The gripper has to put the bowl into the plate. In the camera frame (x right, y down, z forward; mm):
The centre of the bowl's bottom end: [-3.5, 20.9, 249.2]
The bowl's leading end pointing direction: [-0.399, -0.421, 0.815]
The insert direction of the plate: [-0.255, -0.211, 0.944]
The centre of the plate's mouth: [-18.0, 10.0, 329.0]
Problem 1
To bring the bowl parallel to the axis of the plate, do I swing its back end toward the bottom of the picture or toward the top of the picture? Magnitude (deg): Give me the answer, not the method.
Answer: up, 13°
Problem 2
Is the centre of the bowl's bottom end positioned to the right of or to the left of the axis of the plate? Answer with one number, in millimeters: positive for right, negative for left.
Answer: -6.5
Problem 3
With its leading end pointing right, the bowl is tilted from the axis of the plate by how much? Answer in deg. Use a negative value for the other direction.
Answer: -9
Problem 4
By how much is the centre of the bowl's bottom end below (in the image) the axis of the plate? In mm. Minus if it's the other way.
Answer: -6.7
